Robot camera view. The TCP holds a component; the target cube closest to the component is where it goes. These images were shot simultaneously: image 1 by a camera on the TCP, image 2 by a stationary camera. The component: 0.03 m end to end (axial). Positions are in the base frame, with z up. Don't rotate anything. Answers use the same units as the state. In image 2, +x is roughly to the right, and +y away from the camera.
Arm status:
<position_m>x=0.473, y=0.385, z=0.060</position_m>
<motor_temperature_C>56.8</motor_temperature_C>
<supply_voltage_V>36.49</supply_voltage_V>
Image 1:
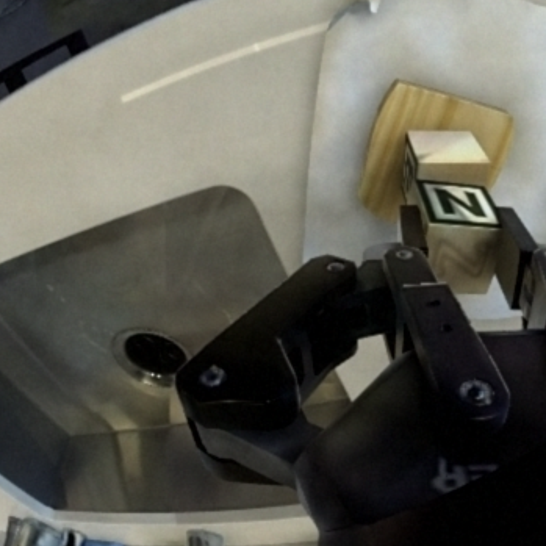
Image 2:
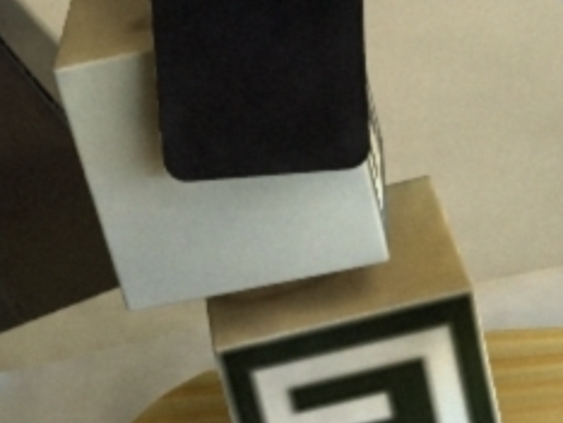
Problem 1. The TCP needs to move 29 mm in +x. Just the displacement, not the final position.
x=0.029, y=0.000, z=0.000
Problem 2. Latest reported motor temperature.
56.8 C
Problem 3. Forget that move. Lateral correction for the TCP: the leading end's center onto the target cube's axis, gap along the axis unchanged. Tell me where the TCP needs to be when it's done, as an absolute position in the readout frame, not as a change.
x=0.479, y=0.381, z=0.060
